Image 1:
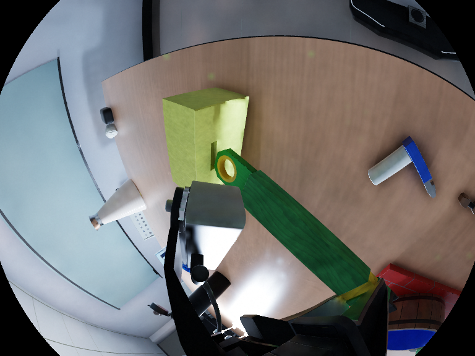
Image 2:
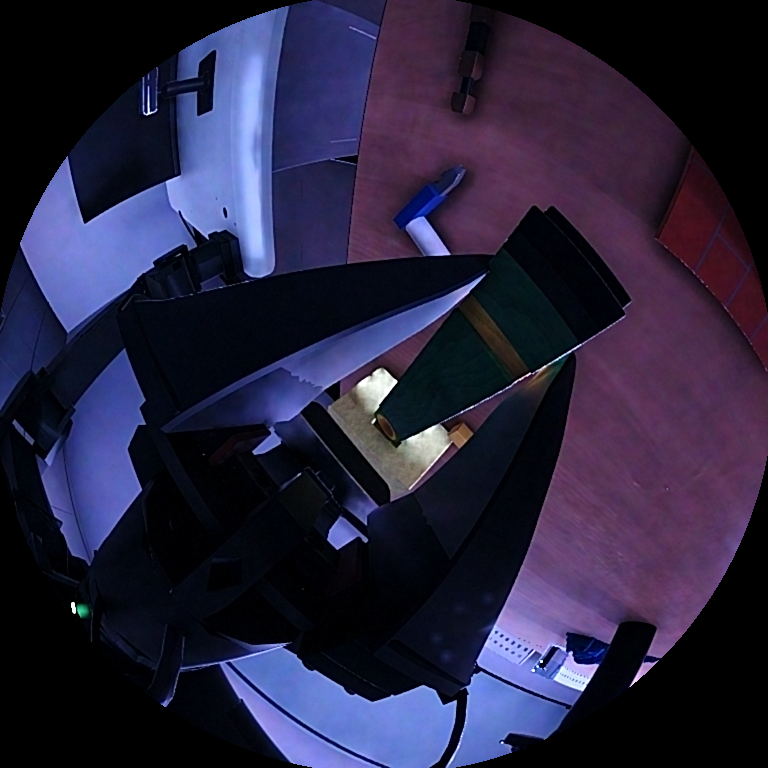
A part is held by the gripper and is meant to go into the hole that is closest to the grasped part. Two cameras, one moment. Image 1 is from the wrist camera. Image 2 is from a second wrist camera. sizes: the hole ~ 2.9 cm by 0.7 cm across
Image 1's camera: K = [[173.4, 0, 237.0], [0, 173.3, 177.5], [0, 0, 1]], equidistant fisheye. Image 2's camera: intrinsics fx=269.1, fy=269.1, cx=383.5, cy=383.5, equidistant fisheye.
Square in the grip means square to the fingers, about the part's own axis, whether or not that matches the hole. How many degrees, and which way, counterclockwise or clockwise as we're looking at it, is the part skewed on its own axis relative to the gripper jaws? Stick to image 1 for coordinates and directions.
7 degrees clockwise

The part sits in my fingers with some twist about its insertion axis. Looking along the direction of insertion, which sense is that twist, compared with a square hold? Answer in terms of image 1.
Clockwise

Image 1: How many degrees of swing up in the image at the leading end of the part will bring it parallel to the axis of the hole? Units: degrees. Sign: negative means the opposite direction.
-10

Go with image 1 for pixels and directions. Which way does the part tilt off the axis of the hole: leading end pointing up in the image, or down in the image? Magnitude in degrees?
up, 10 deg

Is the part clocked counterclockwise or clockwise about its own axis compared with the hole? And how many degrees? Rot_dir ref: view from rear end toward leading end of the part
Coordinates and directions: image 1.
clockwise, 8 deg

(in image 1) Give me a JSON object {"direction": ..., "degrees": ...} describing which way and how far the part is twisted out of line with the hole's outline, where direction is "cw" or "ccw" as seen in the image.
{"direction": "cw", "degrees": 8}

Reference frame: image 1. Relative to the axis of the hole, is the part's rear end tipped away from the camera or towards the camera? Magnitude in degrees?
towards, 1 deg

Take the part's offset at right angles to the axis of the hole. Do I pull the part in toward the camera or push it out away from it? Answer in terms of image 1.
Push it out away from the camera, 3.0 mm.

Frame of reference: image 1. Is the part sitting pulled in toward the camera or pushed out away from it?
Pulled in toward the camera, 3.0 mm.

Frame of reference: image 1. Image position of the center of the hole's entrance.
[213, 156]

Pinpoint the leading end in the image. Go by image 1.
[218, 158]

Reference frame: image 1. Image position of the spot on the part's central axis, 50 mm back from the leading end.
[262, 198]

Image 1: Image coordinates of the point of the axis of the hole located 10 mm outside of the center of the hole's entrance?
[222, 161]

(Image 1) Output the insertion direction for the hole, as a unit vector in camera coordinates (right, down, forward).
[-0.78, -0.48, 0.41]

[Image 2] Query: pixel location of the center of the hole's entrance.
[386, 432]

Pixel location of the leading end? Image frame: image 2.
[385, 428]

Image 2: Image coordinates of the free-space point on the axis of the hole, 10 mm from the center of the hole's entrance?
[389, 428]

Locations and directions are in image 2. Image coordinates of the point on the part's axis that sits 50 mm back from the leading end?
[404, 413]

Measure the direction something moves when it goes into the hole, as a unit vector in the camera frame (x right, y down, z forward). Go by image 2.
[-0.25, 0.49, 0.84]

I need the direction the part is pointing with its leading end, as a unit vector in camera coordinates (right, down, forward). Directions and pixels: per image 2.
[-0.23, 0.34, 0.91]

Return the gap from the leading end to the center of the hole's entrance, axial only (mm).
7.2 mm

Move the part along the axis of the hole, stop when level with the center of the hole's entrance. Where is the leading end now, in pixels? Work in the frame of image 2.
[382, 431]

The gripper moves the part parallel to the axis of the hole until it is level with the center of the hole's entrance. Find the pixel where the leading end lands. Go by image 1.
[212, 154]

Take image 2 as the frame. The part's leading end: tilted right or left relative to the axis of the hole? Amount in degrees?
right, 1 deg
